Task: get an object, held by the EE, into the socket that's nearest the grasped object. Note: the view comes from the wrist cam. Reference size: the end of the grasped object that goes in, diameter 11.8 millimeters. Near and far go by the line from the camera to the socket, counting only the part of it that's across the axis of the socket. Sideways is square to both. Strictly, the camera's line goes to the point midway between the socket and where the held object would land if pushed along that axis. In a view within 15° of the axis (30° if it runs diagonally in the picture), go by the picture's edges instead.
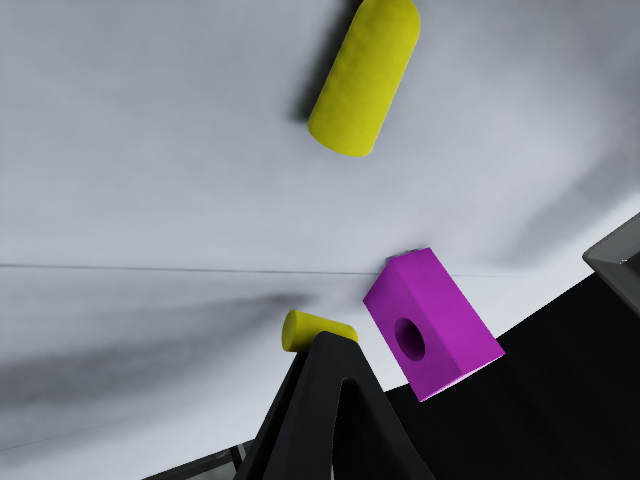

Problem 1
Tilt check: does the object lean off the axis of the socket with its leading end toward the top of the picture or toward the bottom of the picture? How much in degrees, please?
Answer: down, 26°

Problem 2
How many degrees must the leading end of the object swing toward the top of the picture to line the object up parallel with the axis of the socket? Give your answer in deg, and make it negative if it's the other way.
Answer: 26

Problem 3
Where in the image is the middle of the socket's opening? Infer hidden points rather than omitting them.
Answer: (409, 339)

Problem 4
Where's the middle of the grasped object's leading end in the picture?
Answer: (356, 342)

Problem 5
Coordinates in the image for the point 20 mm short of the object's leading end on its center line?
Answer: (301, 332)

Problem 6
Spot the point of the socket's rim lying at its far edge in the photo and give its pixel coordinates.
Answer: (397, 343)

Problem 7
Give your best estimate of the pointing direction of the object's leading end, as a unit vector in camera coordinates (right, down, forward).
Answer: [0.90, 0.25, 0.36]

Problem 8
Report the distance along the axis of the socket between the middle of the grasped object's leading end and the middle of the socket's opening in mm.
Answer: 21.2 mm

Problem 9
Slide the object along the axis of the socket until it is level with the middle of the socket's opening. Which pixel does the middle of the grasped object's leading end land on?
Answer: (405, 322)

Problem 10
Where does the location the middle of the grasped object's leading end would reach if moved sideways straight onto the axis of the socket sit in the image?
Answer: (360, 360)

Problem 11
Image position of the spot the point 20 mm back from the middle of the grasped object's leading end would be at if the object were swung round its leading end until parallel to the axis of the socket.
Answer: (303, 363)

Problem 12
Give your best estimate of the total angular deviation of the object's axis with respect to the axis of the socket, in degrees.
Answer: 27°
